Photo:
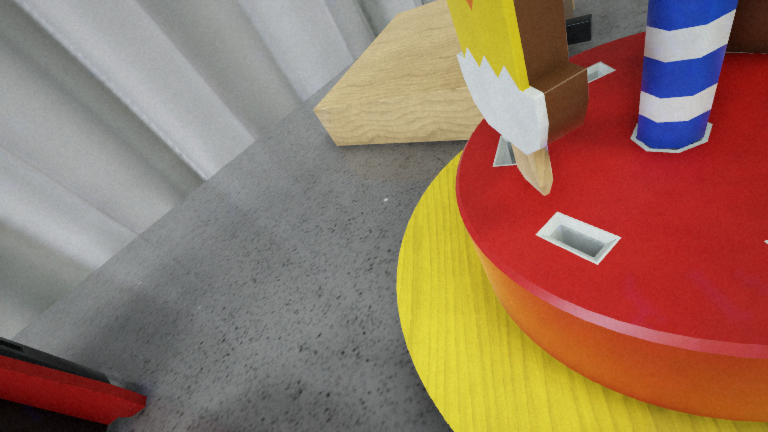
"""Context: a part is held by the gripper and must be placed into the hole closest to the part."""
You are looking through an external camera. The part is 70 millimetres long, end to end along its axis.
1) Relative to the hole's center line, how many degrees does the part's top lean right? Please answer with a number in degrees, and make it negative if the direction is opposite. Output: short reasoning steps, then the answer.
Lower end at (537, 185)
30 mm back along its center line: (509, 60)
If it were straight, that would be at (512, 59)
The difference has a component of 2.7 px left
At about 6.76 px/mm, that's 2.7 / 6.76 = 0.4 mm
Its top leans asin(0.4 / 30) = 1° that way, so its lower end points right
Answer: -1
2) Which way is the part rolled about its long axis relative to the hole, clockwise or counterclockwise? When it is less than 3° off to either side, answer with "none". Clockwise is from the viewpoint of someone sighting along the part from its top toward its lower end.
clockwise
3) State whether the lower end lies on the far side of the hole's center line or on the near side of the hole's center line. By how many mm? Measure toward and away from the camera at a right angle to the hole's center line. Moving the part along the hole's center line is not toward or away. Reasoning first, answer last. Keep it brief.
Lower end at (537, 185), hole at (575, 236)
Gap along the axis ≈ 9.2 mm
Pushed straight in, it lands at (542, 212)
Its miss has a component of 26.9 px to the far side
Scale that way ≈ 3.45 px/mm
Offset = 26.9 / 3.45 = 7.8 mm
Answer: 7.8 mm to the far side
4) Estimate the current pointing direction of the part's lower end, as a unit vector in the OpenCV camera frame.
[0.44, 0.63, 0.64]
